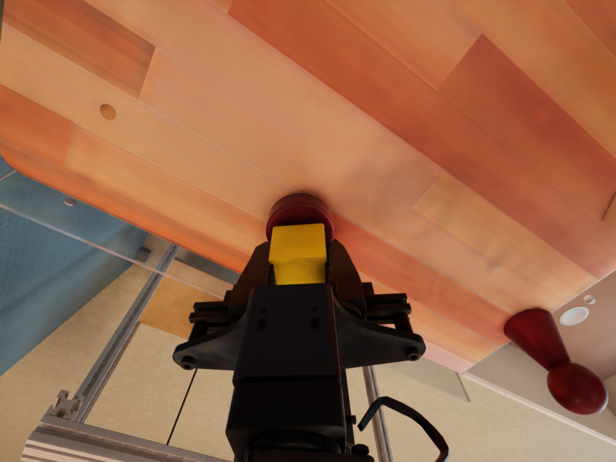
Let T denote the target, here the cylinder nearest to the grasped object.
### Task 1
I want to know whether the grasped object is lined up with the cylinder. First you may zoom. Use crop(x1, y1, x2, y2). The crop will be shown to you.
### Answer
crop(260, 160, 380, 280)
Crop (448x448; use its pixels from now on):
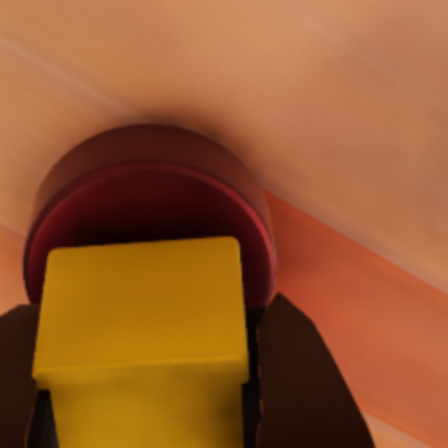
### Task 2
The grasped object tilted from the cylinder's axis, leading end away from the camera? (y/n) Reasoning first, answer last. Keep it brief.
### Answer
Leading end at (151, 310)
20 mm back along its center line: (149, 396)
If it were straight, that would be at (150, 387)
The difference has a component of 10.1 px away from the camera
At about 5.31 px/mm, that's 10.1 / 5.31 = 1.9 mm
Its tail end leans asin(1.9 / 20) = 5° that way, so its leading end points towards the camera
So: no
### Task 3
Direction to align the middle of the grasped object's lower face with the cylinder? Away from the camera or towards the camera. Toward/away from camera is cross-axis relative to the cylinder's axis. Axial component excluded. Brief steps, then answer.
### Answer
Leading end at (151, 310), cylinder at (149, 279)
Gap along the axis ≈ 4.7 mm
Pushed straight on, it lands at (151, 294)
Its miss has a component of 15.5 px away from the camera
Scale that way ≈ 5.06 px/mm
Offset = 15.5 / 5.06 = 3.1 mm
So: towards
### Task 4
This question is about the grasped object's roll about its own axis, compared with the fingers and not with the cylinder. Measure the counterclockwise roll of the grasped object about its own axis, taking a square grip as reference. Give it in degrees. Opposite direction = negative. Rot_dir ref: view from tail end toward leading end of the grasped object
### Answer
+2
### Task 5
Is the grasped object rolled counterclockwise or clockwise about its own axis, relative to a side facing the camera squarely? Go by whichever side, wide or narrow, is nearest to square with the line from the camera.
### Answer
counterclockwise
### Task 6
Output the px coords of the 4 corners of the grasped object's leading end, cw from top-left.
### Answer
(47, 246), (238, 232), (246, 370), (72, 381)
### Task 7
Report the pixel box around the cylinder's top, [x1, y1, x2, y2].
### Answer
[24, 167, 274, 379]
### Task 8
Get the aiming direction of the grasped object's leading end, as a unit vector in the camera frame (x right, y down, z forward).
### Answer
[-0.01, -0.61, 0.79]
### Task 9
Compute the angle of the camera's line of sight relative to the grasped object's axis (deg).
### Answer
40
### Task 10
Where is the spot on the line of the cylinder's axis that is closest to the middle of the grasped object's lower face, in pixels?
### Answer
(149, 295)
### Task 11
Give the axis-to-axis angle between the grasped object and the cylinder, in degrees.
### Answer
5
